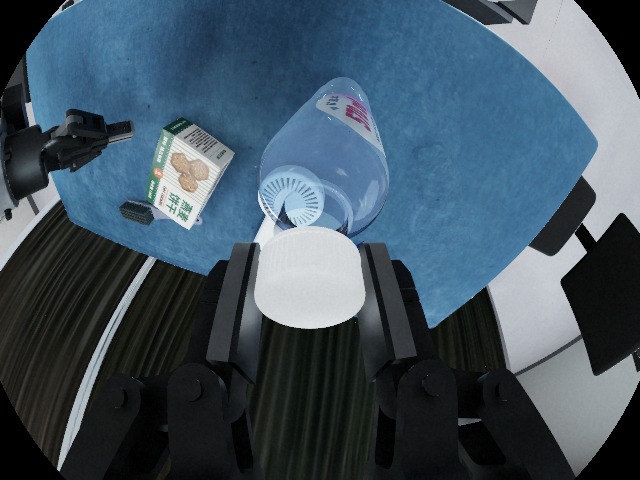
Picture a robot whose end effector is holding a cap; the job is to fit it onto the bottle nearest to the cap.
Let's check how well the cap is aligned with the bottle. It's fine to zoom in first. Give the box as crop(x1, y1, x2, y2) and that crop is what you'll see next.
crop(210, 110, 410, 310)
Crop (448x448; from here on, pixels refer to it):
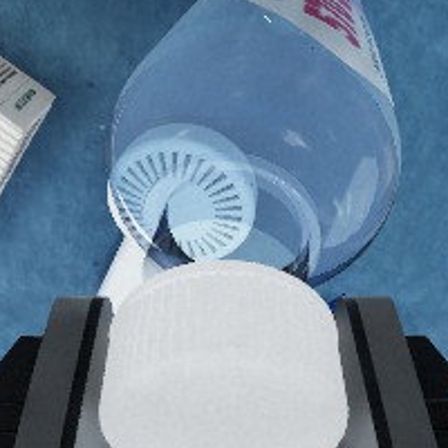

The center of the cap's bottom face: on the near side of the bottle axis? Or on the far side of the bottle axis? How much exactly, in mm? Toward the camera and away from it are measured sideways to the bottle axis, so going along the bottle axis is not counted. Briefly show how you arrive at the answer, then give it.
Leading end at (223, 347), bottle at (227, 242)
Gap along the axis ≈ 22.7 mm
Pushed straight on, it lands at (243, 245)
Its miss has a component of 0.2 px to the far side
Scale that way ≈ 4.53 px/mm
Offset = 0.2 / 4.53 = 0.0 mm
So: 0.0 mm

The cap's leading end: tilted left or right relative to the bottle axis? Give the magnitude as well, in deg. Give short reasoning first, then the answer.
Leading end at (223, 347)
10 mm back along its center line: (223, 405)
If it were straight, that would be at (211, 405)
The difference has a component of 11.4 px right
At about 7.79 px/mm, that's 11.4 / 7.79 = 1.5 mm
Its back end leans asin(1.5 / 10) = 9° that way, so its leading end points left
So: left, 9°

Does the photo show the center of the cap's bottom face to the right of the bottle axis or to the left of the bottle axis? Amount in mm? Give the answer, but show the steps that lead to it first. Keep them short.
Leading end at (223, 347), bottle at (227, 242)
Gap along the axis ≈ 22.7 mm
Pushed straight on, it lands at (243, 245)
Its miss has a component of 16.4 px right
Scale that way ≈ 5.87 px/mm
Offset = 16.4 / 5.87 = 2.8 mm
So: right, 2.8 mm

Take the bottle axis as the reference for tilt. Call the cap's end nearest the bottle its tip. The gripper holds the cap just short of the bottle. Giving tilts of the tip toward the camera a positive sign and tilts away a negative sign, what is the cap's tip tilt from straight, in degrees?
-3°

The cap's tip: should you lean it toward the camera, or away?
toward
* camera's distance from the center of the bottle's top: 9.2 cm
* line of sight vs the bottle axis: 40°
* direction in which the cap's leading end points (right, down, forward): [-0.03, -0.68, 0.73]
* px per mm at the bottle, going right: 5.9
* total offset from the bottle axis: 2.8 mm
